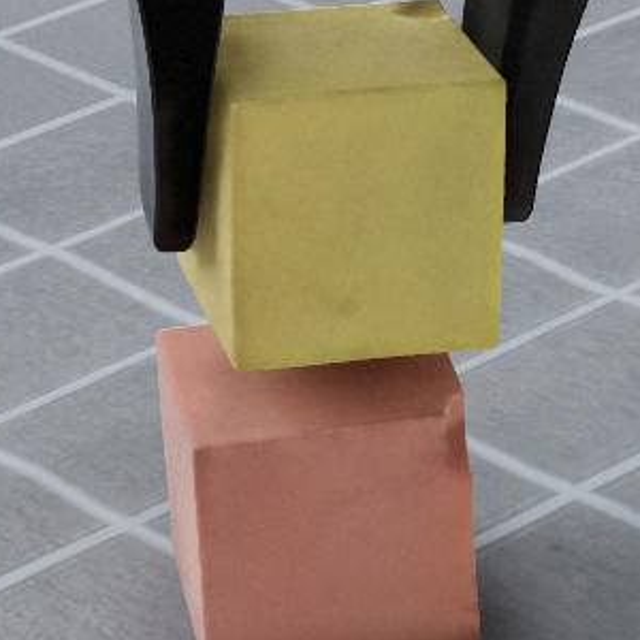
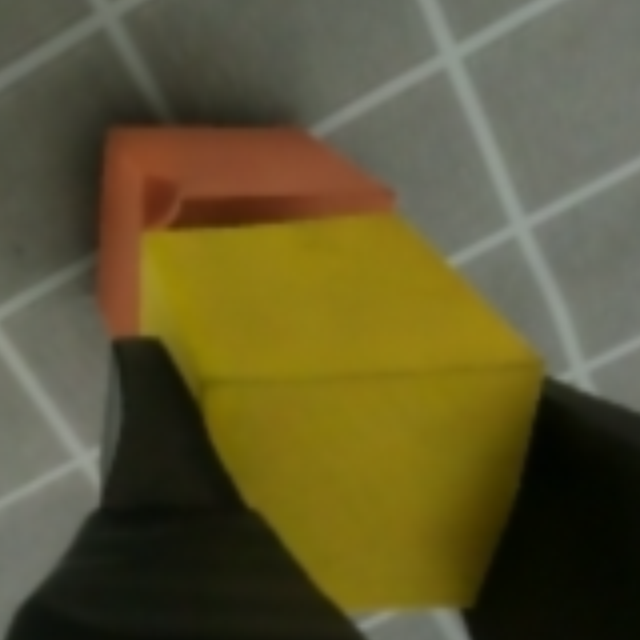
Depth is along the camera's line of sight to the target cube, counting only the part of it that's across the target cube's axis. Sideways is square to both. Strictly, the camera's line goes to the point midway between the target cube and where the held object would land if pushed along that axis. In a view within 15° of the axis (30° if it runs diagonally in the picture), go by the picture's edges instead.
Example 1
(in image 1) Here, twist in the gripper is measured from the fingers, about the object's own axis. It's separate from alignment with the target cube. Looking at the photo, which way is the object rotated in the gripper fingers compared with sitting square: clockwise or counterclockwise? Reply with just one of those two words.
counterclockwise

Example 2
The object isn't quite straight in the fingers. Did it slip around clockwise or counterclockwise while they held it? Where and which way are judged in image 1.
It slipped around counterclockwise, 6 degrees.

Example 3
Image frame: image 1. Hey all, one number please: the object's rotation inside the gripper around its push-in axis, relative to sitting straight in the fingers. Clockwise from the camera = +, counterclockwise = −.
-6°

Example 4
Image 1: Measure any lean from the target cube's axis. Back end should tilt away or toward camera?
toward

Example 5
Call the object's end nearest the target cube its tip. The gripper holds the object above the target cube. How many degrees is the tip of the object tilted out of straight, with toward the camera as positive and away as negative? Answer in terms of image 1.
+2°

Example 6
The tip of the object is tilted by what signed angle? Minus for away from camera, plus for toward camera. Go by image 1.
+2°

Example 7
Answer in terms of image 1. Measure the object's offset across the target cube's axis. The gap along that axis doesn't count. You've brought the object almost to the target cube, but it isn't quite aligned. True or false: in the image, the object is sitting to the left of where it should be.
False

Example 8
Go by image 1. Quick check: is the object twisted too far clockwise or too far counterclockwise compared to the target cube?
counterclockwise

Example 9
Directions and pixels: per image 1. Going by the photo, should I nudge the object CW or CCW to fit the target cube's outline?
Nudge it 4° CW.

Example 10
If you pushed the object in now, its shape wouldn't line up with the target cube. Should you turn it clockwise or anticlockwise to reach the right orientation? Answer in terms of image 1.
Turn it clockwise.

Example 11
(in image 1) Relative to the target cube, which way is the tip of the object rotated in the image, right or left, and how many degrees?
Left, 5 degrees

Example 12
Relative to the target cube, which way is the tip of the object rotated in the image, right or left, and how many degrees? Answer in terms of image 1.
Left, 5 degrees
